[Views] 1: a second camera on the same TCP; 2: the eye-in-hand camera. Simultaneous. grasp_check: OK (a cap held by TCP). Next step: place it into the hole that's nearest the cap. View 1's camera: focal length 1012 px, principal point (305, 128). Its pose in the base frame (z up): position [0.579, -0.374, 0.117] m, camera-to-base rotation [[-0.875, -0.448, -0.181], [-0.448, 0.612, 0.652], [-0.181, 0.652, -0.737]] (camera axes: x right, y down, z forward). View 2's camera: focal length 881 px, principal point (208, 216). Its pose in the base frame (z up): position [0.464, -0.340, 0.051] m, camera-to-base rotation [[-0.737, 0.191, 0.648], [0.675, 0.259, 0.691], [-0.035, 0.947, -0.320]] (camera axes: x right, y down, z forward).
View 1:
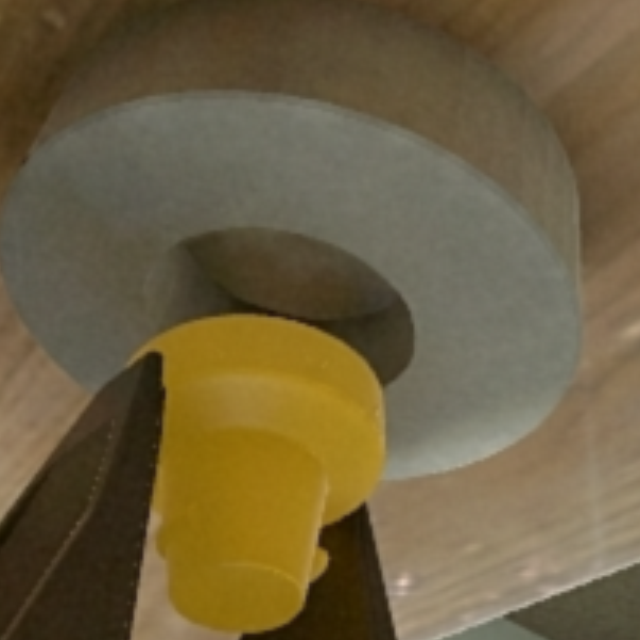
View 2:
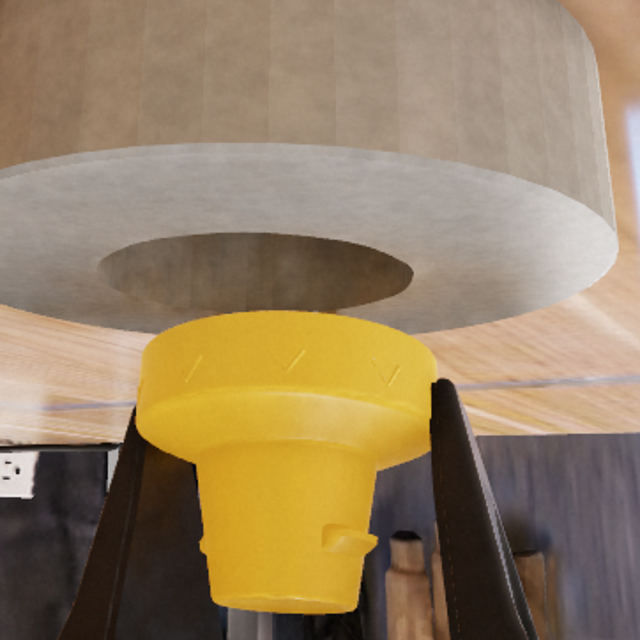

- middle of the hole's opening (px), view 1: (278, 323)
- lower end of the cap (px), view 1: (251, 405)
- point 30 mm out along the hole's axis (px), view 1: (233, 500)
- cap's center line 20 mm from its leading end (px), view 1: (241, 525)
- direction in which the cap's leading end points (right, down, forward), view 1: [0.02, -0.60, 0.80]
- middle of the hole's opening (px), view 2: (253, 279)
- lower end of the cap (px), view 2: (286, 367)
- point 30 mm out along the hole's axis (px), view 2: (249, 506)
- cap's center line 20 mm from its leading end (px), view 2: (284, 516)
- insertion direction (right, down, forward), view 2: [0.04, -0.95, 0.32]
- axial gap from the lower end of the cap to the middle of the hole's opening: 11 mm
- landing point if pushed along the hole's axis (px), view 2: (287, 287)
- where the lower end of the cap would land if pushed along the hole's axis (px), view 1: (266, 345)
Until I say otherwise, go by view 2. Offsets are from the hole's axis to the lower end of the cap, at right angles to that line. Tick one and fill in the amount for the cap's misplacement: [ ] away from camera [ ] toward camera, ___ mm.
Away from camera, 4 mm
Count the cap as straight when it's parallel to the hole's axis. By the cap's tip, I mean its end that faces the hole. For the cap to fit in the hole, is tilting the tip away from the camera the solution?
No
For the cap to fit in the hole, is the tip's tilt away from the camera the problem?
Yes
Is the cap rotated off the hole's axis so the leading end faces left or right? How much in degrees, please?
1° right
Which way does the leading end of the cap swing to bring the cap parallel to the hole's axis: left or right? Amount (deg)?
1° left
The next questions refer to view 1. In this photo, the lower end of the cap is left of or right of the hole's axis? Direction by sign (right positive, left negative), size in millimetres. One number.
-1
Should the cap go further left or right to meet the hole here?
right
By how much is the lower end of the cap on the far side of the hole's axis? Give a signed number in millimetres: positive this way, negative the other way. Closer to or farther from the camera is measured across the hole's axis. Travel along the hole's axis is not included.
6
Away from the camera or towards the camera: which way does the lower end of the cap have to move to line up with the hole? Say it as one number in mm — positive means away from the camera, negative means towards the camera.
-6
